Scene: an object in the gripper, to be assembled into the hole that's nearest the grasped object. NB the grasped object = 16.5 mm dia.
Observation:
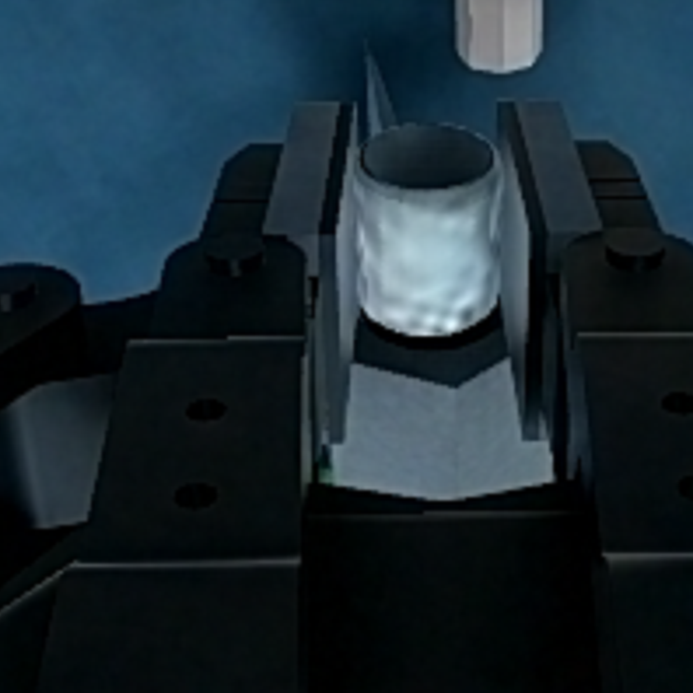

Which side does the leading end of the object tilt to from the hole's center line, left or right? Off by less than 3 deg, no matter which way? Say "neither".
neither
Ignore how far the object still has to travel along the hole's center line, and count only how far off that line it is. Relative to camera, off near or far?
Near
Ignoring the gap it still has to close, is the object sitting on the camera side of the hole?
Yes
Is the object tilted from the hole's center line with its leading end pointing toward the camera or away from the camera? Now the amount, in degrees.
Toward, 3 deg
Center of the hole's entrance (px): (432, 297)
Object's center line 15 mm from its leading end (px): (426, 188)
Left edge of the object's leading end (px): (356, 298)
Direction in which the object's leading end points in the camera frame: [0.00, 0.85, 0.52]
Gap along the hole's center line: 5.1 mm
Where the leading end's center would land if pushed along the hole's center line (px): (428, 330)
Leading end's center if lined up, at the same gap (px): (432, 265)
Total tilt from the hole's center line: 3 deg
